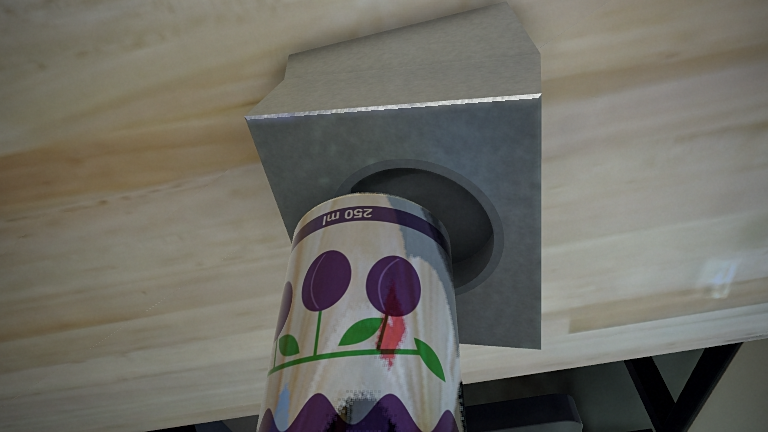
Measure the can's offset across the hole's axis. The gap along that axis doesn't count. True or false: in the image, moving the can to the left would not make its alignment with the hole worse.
False

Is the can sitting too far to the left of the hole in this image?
Yes

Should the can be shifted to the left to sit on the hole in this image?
No

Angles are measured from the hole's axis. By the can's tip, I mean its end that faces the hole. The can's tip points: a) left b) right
a

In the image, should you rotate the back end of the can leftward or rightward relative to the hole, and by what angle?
Leftward, 15°

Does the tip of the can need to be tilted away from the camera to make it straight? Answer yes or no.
yes
